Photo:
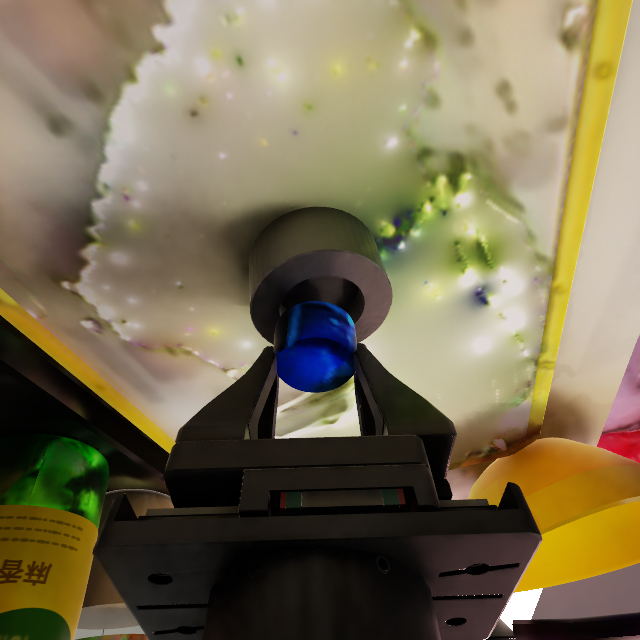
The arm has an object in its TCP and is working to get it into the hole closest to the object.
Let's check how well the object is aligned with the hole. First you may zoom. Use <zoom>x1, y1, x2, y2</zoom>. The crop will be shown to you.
<zoom>210, 220, 410, 420</zoom>
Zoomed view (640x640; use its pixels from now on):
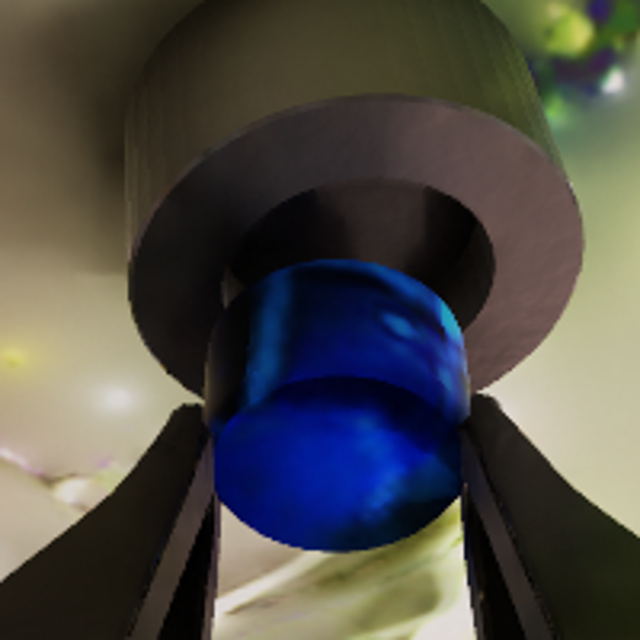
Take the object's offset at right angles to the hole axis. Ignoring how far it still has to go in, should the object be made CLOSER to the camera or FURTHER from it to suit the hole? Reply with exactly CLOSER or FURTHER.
CLOSER
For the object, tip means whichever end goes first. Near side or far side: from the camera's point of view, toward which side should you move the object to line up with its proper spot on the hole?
Near side
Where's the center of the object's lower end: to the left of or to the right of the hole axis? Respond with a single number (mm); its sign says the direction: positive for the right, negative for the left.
-5.2
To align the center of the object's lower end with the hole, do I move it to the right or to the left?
Right
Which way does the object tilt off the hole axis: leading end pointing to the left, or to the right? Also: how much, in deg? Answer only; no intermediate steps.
5 degrees right
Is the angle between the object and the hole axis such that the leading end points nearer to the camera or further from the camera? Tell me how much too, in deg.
7 degrees further
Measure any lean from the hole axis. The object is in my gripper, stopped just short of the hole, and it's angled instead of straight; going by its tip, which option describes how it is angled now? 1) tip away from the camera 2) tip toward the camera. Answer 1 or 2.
1
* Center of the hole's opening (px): x=359, y=284
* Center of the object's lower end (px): x=336, y=361
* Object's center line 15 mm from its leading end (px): x=337, y=434
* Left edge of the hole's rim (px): x=224, y=308
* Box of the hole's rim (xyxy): [222, 177, 493, 377]
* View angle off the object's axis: 41 degrees
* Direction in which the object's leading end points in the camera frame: [-0.02, -0.64, 0.77]
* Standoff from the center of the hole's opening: 5.7 mm
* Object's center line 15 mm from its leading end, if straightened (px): x=349, y=441
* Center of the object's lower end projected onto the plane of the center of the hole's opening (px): x=331, y=333
